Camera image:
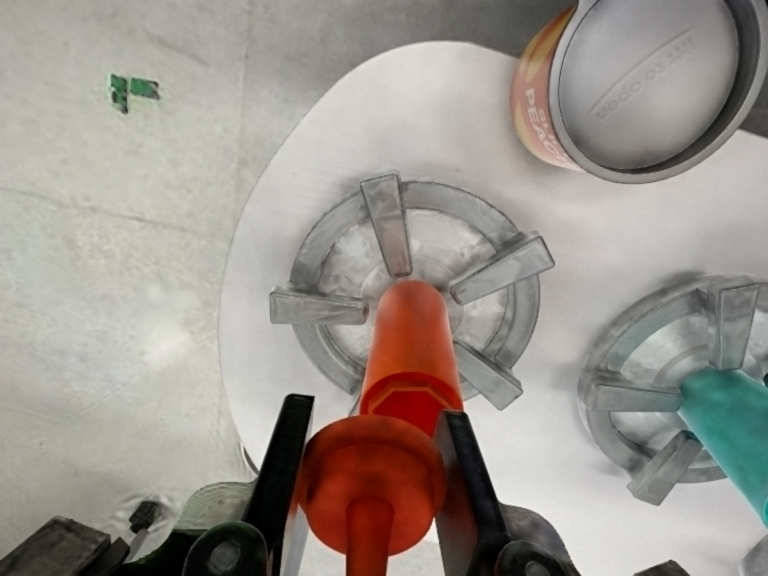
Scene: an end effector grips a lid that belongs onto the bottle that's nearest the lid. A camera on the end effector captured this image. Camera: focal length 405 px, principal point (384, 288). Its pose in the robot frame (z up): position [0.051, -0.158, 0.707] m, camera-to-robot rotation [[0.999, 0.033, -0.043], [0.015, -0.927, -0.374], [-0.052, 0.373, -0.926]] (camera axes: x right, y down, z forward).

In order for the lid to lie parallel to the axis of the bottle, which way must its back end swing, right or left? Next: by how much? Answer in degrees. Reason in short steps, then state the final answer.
Leading end at (371, 472)
20 mm back along its center line: (370, 551)
If it were straight, that would be at (363, 552)
The difference has a component of 7.4 px right
At about 5.09 px/mm, that's 7.4 / 5.09 = 1.5 mm
Its back end leans asin(1.5 / 20) = 4° that way, so its leading end points left
=> left, 4°

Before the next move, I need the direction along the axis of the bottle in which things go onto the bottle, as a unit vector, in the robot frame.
[0.00, 0.00, -1.00]

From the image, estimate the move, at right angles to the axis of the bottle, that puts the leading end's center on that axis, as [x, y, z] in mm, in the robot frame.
[10.4, -12.3, 0.0]

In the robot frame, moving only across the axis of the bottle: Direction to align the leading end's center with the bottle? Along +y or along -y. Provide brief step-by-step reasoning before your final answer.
Move right ≈ 10.5 mm, along [1.00, -0.01, 0.00]
Move to the far side ≈ 12.2 mm, along [-0.01, -1.00, 0.00]
y: 10.5 × -0.01 + 12.2 × -1.0 = -12.3 mm
=> -y

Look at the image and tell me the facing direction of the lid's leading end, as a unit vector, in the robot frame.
[-0.07, -0.02, -1.00]

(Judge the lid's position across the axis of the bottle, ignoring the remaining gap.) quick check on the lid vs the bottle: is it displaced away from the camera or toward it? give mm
toward the camera, 12.2 mm

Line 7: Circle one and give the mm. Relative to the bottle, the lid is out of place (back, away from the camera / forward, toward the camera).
Forward, toward the camera, 12.2 mm
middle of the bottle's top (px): (411, 422)
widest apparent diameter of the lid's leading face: 146 px
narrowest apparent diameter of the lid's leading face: 113 px
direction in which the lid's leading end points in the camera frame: [-0.02, -0.35, 0.93]

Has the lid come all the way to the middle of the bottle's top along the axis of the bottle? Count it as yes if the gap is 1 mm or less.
no
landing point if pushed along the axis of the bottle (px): (379, 390)
